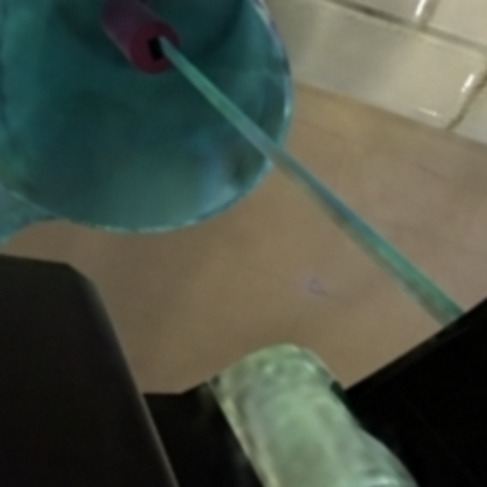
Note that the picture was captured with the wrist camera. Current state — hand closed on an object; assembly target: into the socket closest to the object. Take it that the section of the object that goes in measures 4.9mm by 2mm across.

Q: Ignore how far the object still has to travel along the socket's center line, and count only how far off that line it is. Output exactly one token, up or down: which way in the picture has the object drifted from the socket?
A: up
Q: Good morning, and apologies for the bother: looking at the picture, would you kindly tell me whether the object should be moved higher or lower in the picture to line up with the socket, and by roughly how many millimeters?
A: Lower, by 1.7 mm
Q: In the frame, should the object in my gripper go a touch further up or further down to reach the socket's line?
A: down
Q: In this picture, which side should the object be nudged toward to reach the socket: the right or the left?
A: It should be nudged toward the left.
